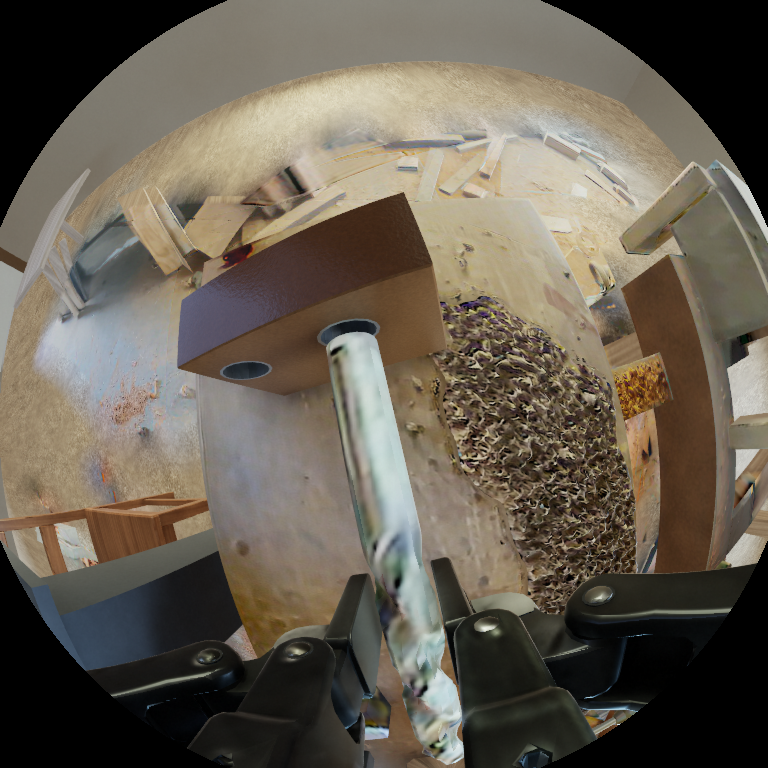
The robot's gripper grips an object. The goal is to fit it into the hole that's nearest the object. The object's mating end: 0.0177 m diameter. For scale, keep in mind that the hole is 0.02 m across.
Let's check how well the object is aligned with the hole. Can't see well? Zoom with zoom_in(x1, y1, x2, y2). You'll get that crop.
zoom_in(220, 280, 500, 560)
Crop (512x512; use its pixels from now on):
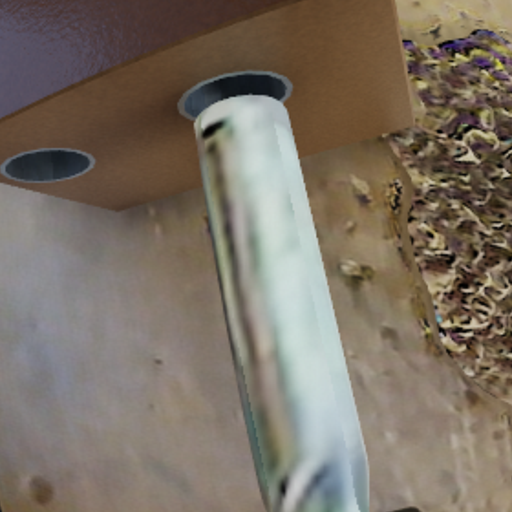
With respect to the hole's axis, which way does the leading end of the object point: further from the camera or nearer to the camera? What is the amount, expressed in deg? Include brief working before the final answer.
If it were straight, the object would be seen about 68° from end-on
It's seen about 60° from end-on
Its tail end leans 68 - 60 = 8° nearer to the camera, so its leading end points further from the camera
Answer: 8 degrees further
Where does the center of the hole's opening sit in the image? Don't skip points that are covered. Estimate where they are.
(235, 99)
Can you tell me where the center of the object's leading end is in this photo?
(240, 121)
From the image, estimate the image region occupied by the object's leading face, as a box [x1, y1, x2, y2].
[194, 95, 287, 144]
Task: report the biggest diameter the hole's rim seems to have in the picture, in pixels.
103
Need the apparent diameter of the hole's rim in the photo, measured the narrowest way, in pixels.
42
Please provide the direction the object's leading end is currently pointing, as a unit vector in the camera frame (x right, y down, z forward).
[-0.21, -0.91, 0.36]
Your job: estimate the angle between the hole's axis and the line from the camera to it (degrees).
66
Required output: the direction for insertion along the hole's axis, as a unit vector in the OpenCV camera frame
[-0.21, -0.95, 0.22]
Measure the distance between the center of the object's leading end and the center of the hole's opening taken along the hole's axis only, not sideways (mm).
4.9
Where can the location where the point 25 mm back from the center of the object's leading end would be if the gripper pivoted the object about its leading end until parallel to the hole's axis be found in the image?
(266, 250)
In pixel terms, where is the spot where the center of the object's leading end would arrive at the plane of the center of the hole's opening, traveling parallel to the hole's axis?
(236, 98)
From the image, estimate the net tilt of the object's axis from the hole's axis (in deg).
8
